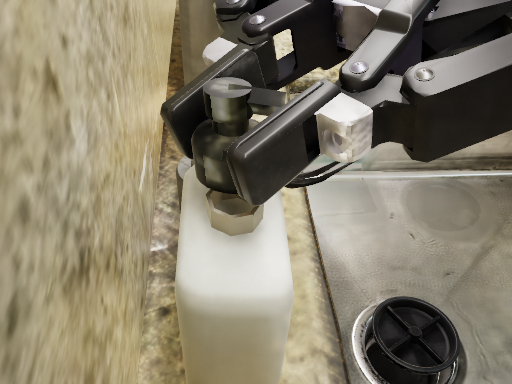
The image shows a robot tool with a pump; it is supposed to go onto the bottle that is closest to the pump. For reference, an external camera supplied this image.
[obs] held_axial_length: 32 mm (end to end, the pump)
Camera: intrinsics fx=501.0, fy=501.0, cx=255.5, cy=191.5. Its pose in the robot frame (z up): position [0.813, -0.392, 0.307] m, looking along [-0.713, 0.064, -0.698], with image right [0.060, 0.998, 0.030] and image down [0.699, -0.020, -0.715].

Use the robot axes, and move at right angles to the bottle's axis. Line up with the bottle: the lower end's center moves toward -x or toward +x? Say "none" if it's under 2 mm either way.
none

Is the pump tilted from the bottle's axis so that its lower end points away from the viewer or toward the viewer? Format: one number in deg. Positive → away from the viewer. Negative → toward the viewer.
-6.2

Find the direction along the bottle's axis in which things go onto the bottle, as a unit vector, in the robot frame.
[0.00, 0.00, -1.00]

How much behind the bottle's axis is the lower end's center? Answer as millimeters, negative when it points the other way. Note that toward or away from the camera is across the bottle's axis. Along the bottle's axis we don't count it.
0.5

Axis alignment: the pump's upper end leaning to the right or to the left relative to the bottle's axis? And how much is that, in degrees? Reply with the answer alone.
left, 4.2°
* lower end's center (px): (234, 173)
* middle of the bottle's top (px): (234, 197)
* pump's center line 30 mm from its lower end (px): (227, 88)
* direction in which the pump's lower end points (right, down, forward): [0.05, 0.78, 0.62]
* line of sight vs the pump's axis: 54.2°
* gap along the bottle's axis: 10.6 mm
